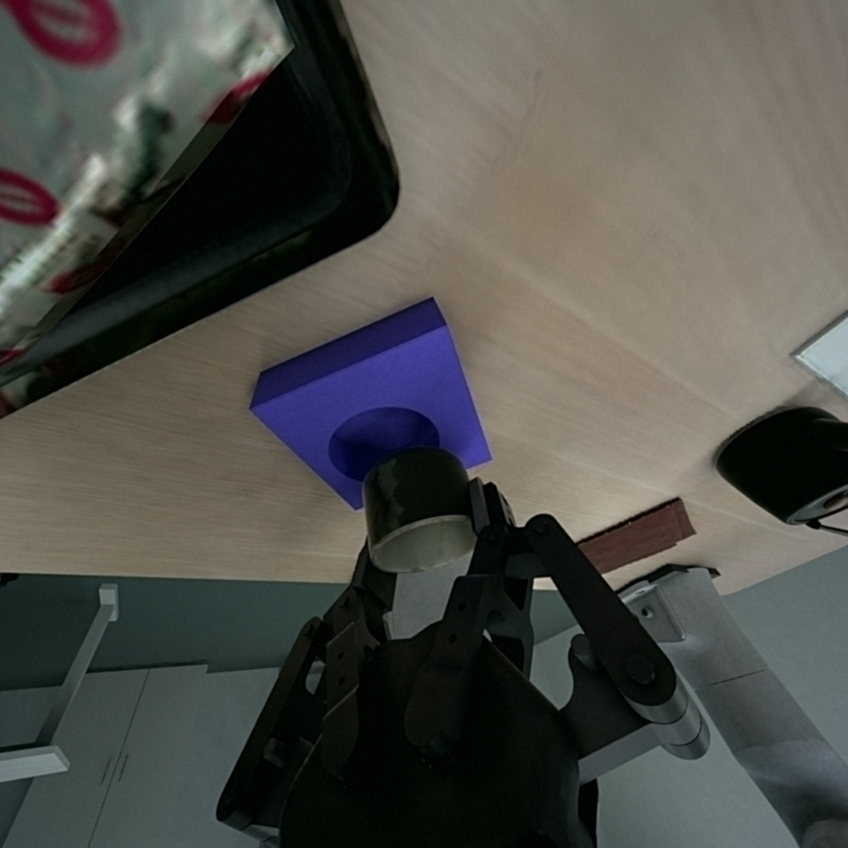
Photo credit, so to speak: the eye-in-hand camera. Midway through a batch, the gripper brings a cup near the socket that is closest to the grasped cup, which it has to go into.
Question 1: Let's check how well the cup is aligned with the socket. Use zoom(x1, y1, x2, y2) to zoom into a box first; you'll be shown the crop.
zoom(260, 330, 510, 580)
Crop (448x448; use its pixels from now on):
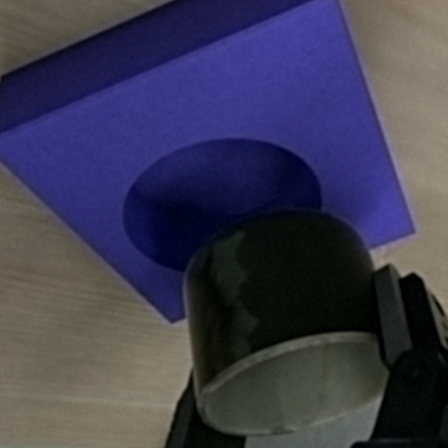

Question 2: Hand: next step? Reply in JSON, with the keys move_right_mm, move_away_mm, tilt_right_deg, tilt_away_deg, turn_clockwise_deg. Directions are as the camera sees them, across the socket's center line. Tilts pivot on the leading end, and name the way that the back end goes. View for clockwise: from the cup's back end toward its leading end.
{"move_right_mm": -12.6, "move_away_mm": -13.6, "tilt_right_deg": -2, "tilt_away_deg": -3, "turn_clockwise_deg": 0}

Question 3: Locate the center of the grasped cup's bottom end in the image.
(273, 258)

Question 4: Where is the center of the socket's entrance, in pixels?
(225, 213)

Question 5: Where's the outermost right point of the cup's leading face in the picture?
(353, 241)

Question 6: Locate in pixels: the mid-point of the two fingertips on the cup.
(306, 341)

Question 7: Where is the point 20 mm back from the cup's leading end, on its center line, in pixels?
(286, 313)

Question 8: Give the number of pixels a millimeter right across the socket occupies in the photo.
3.3

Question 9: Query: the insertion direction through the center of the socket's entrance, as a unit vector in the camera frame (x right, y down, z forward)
[-0.18, -0.68, 0.71]

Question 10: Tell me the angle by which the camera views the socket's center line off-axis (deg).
47.6

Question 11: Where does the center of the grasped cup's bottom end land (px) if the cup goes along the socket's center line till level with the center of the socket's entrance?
(269, 234)
